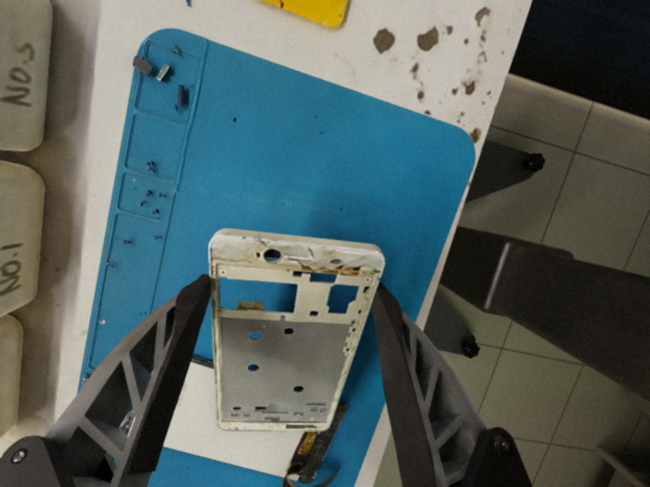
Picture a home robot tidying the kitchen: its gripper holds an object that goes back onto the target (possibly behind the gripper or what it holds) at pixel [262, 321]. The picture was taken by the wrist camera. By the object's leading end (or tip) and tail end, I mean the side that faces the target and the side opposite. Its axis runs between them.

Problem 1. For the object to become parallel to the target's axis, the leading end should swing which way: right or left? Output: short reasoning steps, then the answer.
Leading end at (286, 351)
10 mm back along its center line: (285, 367)
If it were straight, that would be at (285, 362)
The difference has a component of 1.2 px right
At about 1.92 px/mm, that's 1.2 / 1.92 = 0.6 mm
Its tail end leans asin(0.6 / 10) = 3° that way, so its leading end points left
So: right

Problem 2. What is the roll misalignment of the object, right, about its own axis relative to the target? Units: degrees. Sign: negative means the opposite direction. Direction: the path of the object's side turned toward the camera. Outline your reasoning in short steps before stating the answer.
Across its leading end, its midline runs from (216, 348) to (350, 354)
Matched to the target, that would run from (216, 340) to (348, 360)
So it's rolled about 9° left
So: -9

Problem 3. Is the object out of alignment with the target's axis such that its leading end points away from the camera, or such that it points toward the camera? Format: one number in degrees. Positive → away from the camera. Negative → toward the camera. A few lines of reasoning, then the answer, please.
Leading end at (286, 351)
10 mm back along its center line: (285, 367)
If it were straight, that would be at (285, 362)
The difference has a component of 5.8 px away from the camera
At about 1.75 px/mm, that's 5.8 / 1.75 = 3.3 mm
Its tail end leans asin(3.3 / 10) = 19° that way, so its leading end points toward the camera
So: -19

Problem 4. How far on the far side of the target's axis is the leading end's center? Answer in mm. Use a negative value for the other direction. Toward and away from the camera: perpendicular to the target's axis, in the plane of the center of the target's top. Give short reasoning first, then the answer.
Leading end at (286, 351), target at (262, 321)
Gap along the axis ≈ 29.0 mm
Pushed straight on, it lands at (288, 326)
Its miss has a component of 1.0 px away from the camera
Scale that way ≈ 1.43 px/mm
Offset = 1.0 / 1.43 = 0.7 mm
So: 0.7
